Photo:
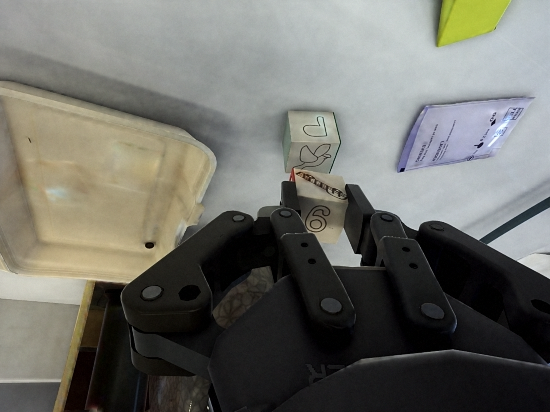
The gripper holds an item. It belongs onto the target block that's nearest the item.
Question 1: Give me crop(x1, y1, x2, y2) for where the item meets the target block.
crop(210, 120, 390, 300)
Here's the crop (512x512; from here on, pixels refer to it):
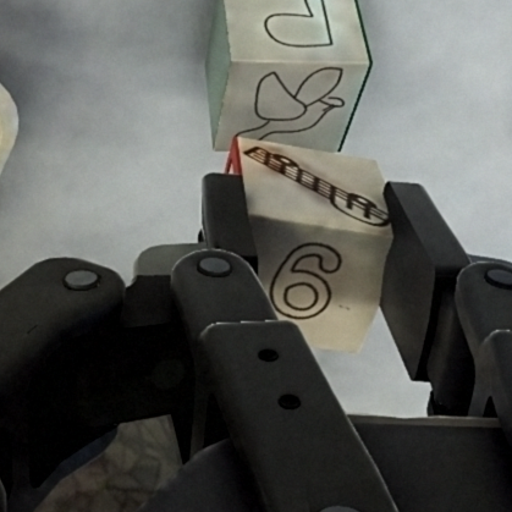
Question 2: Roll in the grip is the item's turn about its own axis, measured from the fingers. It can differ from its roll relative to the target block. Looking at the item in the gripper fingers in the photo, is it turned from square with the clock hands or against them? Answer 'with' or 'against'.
with
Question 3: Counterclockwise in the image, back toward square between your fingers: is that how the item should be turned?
Yes
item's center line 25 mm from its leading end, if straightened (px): [305, 305]
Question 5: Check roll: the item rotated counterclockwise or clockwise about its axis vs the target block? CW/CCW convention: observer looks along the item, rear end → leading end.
clockwise
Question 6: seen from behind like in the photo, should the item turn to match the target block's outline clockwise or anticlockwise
anticlockwise
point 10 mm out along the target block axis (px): [295, 143]
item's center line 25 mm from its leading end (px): [300, 276]
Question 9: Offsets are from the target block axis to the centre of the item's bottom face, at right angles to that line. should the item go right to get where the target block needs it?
yes
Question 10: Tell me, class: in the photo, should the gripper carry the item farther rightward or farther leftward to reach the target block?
It should carry it farther rightward.
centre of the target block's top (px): [289, 110]
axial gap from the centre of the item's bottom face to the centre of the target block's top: 24 mm
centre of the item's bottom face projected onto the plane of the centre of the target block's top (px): [273, 120]
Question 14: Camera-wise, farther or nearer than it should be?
Farther
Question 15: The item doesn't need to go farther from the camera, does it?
No, it doesn't.
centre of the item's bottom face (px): [288, 205]
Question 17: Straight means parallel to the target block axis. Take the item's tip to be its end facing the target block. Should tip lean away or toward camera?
toward
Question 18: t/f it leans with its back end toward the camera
true
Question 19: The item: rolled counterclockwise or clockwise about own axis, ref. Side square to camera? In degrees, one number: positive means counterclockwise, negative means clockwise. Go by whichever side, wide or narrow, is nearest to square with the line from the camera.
-23
